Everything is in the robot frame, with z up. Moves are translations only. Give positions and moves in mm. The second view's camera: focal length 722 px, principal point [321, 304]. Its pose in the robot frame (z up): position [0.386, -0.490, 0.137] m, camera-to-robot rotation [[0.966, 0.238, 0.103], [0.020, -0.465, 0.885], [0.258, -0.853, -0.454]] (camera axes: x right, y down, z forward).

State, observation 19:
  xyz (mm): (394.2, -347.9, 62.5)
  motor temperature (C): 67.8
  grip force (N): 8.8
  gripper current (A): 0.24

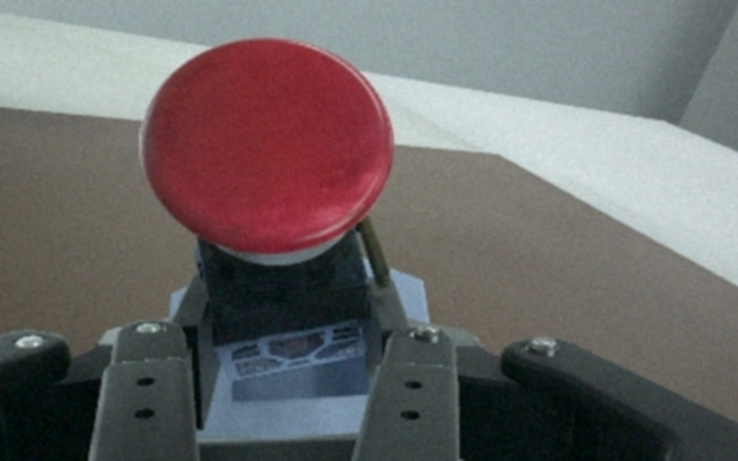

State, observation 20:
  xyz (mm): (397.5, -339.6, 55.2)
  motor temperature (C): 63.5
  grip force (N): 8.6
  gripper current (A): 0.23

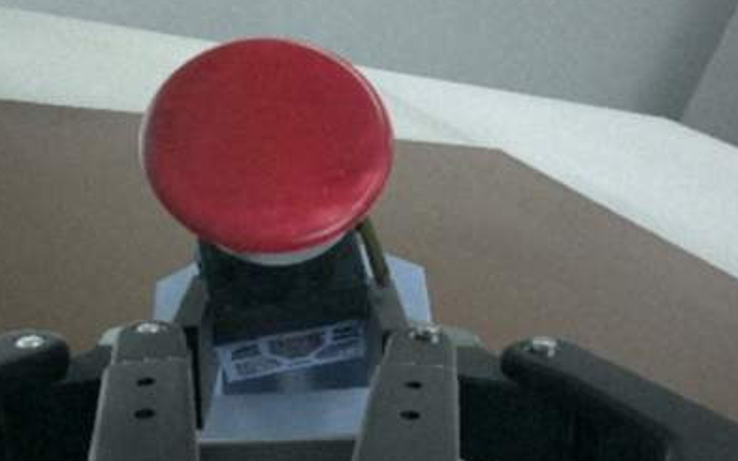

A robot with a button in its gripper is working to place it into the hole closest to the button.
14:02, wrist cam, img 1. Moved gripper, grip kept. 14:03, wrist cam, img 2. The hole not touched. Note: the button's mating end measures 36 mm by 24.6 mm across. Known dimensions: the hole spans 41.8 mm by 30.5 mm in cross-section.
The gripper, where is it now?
(397.5, -339.6, 55.2)

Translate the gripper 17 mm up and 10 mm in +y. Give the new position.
(397.5, -329.6, 72.2)

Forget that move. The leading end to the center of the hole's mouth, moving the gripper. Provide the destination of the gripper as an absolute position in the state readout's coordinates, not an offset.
(398.8, -337.8, 51.4)
